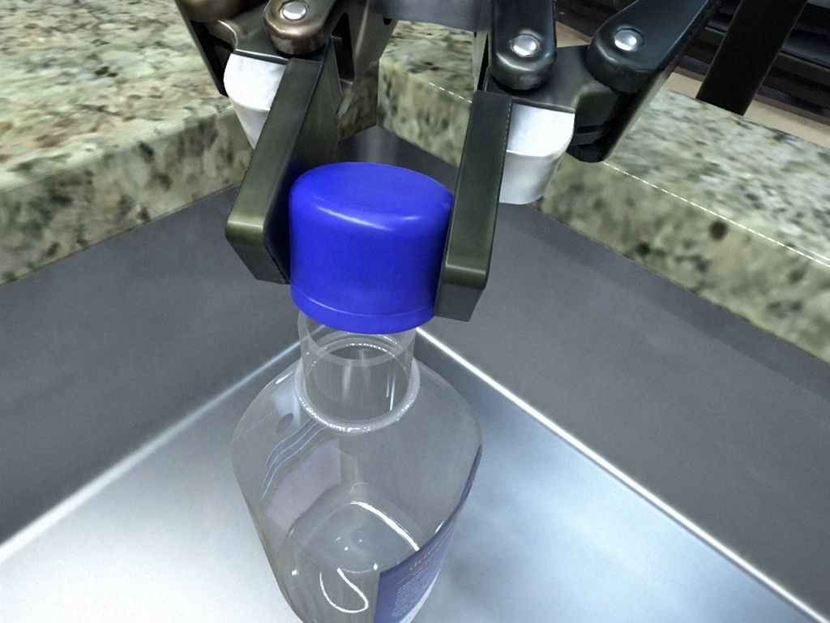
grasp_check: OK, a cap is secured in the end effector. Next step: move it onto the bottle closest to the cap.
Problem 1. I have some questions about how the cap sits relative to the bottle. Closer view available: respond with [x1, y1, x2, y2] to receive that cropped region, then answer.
[210, 70, 530, 390]
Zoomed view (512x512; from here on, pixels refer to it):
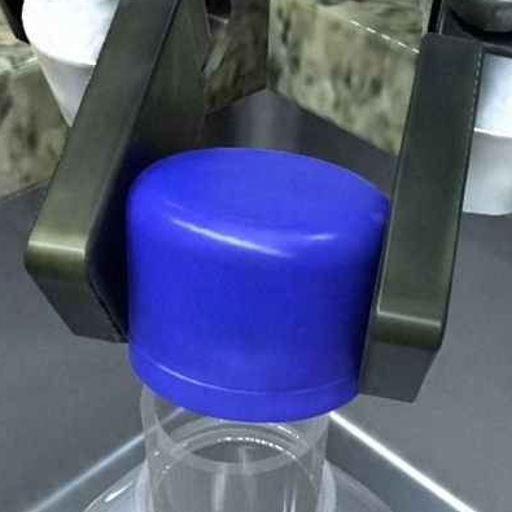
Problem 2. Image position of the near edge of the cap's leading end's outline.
[252, 424]
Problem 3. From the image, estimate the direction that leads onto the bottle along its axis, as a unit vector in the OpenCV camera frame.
[-0.10, 0.68, 0.73]
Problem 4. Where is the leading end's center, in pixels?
[251, 354]
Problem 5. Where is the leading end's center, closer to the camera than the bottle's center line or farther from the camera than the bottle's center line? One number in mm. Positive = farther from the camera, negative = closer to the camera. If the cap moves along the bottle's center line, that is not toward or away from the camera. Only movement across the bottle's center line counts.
-1
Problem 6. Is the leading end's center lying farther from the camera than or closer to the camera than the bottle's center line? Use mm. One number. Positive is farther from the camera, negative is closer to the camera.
-1
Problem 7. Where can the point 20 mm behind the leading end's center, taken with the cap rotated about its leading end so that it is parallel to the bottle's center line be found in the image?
[256, 222]
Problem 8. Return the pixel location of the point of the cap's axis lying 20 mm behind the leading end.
[265, 201]
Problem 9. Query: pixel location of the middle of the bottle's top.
[237, 398]
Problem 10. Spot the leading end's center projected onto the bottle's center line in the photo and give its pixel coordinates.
[238, 351]
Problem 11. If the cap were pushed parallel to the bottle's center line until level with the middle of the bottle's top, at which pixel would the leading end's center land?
[249, 401]
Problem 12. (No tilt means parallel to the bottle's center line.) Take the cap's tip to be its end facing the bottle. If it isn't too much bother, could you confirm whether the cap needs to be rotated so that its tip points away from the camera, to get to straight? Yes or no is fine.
Yes
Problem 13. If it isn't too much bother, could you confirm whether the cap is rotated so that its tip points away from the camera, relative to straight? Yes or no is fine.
No
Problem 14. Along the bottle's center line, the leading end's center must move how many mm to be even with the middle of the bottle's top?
9 mm
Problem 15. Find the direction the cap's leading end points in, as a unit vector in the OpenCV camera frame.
[-0.13, 0.84, 0.53]
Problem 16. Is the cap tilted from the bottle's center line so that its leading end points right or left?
Left
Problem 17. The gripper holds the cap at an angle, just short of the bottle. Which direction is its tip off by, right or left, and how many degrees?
Left, 3 degrees
